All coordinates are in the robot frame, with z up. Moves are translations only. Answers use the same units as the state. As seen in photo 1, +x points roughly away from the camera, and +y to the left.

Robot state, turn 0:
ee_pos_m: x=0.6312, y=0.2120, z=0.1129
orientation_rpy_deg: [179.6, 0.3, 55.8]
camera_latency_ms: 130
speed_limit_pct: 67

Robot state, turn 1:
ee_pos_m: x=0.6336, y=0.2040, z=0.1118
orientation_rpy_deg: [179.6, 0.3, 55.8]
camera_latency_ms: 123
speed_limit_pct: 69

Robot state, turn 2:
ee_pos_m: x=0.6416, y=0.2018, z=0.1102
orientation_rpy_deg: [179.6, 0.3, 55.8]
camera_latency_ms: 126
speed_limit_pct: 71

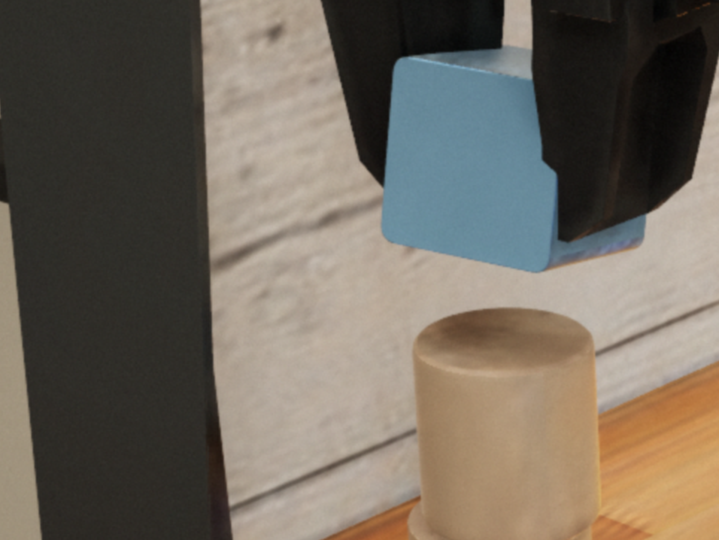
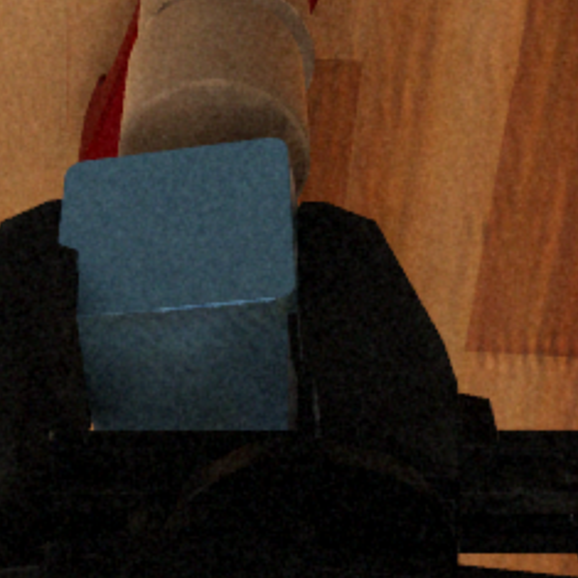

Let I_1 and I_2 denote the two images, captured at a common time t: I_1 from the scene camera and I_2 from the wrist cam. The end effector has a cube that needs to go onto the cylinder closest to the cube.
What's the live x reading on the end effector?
0.6416 m
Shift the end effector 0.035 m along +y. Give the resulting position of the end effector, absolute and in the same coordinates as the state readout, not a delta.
x=0.6416, y=0.2368, z=0.1102
